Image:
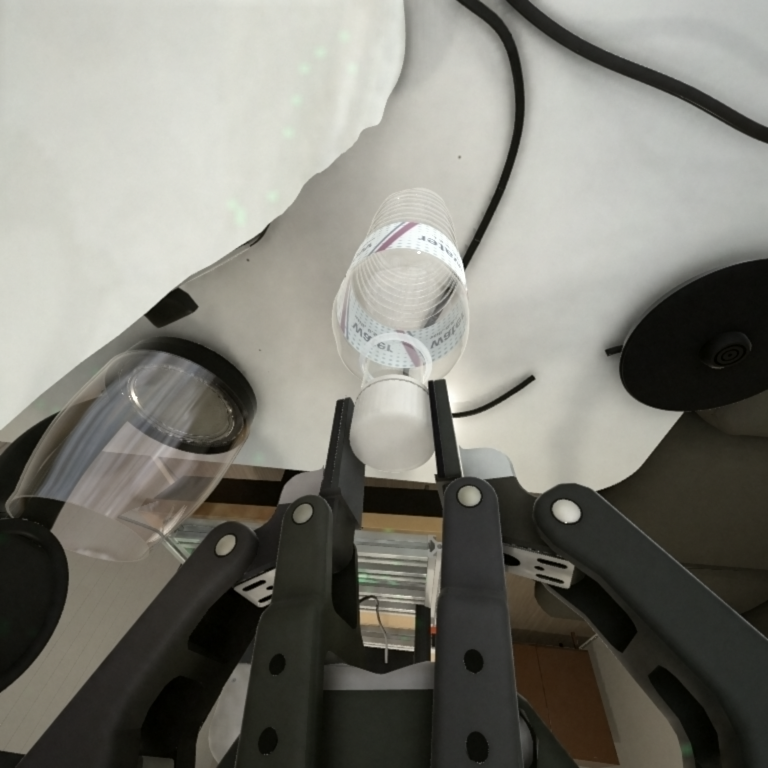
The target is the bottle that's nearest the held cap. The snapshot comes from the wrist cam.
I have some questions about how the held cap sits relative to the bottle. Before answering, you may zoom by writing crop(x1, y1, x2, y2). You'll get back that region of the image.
crop(330, 310, 490, 470)
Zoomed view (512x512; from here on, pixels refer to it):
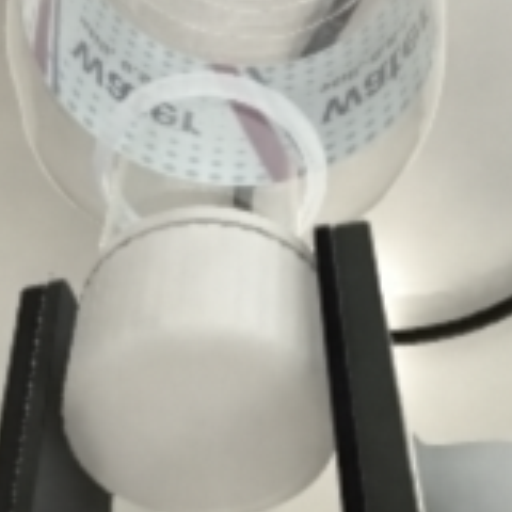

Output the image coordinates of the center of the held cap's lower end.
[207, 311]

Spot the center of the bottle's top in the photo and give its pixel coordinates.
[197, 268]

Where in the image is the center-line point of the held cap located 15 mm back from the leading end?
[202, 408]

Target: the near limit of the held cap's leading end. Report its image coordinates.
[220, 206]

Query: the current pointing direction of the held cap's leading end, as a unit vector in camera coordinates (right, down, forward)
[0.06, -0.58, 0.81]

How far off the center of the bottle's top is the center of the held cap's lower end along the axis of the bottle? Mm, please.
4.6 mm

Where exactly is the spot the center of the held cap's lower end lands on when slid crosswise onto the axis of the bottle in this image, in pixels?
[194, 297]

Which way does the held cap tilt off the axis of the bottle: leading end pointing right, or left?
Left

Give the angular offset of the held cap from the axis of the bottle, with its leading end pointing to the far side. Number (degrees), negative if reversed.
5

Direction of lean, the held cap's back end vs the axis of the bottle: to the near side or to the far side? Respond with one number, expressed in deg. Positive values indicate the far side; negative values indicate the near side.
-5

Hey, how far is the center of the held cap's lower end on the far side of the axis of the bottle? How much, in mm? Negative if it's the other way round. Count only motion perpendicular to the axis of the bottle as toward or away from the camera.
1.8

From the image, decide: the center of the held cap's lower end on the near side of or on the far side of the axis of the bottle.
Far side
